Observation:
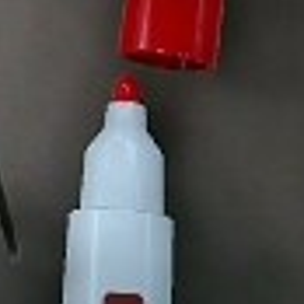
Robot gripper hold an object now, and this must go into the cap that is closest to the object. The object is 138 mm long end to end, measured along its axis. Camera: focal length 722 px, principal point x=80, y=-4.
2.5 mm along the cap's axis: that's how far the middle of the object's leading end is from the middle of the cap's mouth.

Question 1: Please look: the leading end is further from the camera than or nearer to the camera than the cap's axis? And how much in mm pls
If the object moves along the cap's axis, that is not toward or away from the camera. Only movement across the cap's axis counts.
Can't tell exactly from this view: somewhere between 1.0 mm further and 16.0 mm further. A closer look or another angle would help.
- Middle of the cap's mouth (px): x=166, y=62
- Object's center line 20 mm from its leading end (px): x=122, y=190
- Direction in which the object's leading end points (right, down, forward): [0.07, -0.91, 0.42]
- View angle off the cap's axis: 81 deg
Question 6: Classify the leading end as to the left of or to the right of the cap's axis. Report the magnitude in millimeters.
6.2 mm left
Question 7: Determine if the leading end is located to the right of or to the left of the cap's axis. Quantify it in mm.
6.2 mm left
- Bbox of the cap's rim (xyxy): [126, 53, 206, 70]
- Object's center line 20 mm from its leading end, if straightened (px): x=111, y=191
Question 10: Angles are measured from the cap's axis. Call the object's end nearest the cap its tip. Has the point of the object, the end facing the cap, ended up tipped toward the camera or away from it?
Away from it
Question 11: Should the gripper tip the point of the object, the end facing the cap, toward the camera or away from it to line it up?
Toward the camera
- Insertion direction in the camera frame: [0.15, -0.96, 0.23]
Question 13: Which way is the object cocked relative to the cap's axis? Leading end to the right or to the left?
Left
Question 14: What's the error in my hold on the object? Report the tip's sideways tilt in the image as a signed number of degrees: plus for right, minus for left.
-5°
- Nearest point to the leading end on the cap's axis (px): x=164, y=76
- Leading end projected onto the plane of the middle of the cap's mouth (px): x=129, y=60
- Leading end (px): x=127, y=74
